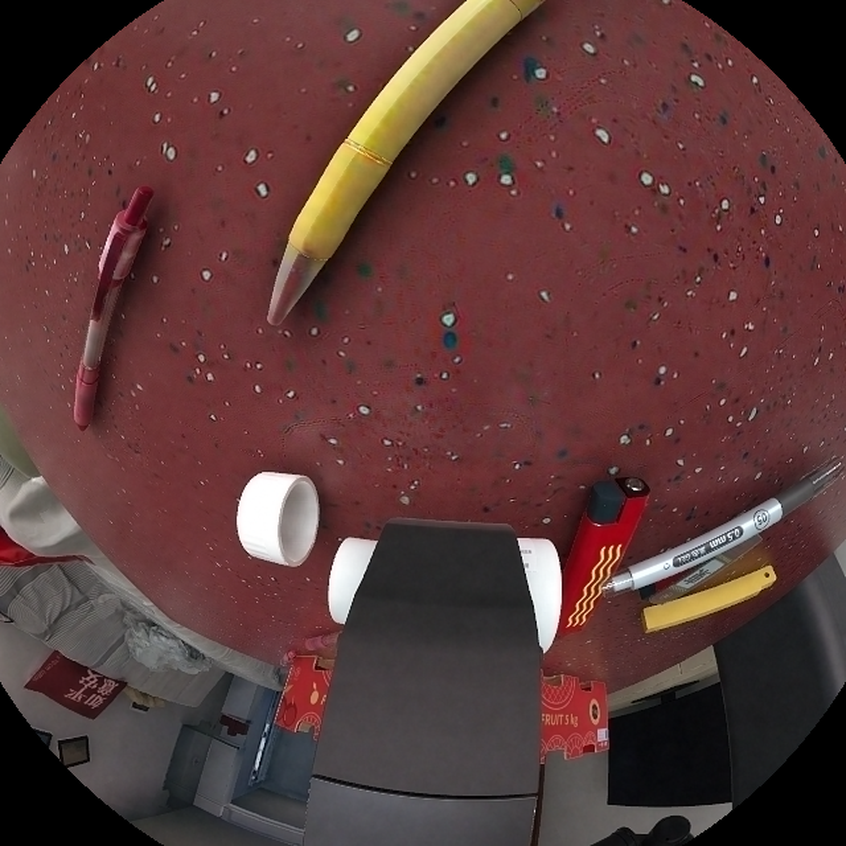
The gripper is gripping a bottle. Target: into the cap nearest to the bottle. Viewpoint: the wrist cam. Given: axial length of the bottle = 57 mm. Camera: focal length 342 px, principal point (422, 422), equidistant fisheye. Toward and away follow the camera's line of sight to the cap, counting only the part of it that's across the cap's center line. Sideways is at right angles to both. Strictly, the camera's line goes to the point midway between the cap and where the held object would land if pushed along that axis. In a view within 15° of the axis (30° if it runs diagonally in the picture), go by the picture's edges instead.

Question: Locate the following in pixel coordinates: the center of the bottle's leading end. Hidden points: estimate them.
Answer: (345, 580)
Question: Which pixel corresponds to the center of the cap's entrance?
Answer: (300, 521)
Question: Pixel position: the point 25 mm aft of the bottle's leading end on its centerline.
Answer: (431, 591)
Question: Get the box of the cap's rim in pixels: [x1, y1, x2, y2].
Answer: [280, 481, 317, 561]
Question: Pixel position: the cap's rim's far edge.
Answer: (316, 527)
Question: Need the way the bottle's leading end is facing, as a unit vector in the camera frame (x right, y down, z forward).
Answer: [-0.99, -0.05, 0.14]
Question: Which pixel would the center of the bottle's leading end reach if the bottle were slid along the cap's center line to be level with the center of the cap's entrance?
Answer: (287, 568)
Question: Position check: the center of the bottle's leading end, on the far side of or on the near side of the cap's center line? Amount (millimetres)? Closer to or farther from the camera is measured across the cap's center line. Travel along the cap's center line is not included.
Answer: 4.0 mm to the near side
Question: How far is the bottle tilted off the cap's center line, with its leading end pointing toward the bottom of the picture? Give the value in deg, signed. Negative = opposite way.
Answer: 0
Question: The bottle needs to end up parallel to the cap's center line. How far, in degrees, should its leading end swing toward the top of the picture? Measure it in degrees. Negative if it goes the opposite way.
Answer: 0
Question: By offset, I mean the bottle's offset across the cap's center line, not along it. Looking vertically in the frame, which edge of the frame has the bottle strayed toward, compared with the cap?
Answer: The bottom edge
